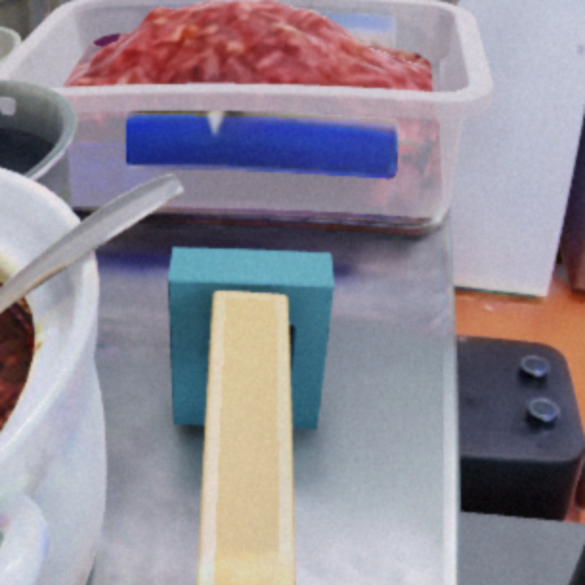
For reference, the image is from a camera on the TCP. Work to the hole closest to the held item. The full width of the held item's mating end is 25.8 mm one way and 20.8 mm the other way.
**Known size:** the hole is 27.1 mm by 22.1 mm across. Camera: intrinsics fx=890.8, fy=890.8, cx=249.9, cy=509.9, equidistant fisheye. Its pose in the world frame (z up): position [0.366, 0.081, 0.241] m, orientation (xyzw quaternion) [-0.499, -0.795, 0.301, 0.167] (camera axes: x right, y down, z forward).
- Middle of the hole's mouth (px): [256, 347]
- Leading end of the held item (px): [248, 312]
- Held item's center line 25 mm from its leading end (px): [248, 363]
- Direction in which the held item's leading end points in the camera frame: [0.01, -0.82, 0.58]
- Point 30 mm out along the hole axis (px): [255, 403]
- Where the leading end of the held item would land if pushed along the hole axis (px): [248, 309]

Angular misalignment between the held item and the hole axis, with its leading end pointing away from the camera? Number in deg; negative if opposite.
-5

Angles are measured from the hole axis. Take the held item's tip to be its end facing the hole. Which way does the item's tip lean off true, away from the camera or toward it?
Toward

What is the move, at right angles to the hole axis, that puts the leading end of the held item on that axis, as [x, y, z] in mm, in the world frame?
[-1.0, 2.1, -17.5]

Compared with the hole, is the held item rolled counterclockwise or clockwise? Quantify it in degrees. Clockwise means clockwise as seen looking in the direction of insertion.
2 deg clockwise

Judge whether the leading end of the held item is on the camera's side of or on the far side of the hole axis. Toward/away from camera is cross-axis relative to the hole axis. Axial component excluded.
Camera's side

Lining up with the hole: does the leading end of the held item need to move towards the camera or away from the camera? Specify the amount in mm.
17.4 mm away

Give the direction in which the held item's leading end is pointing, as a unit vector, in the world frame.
[-0.90, -0.43, 0.09]
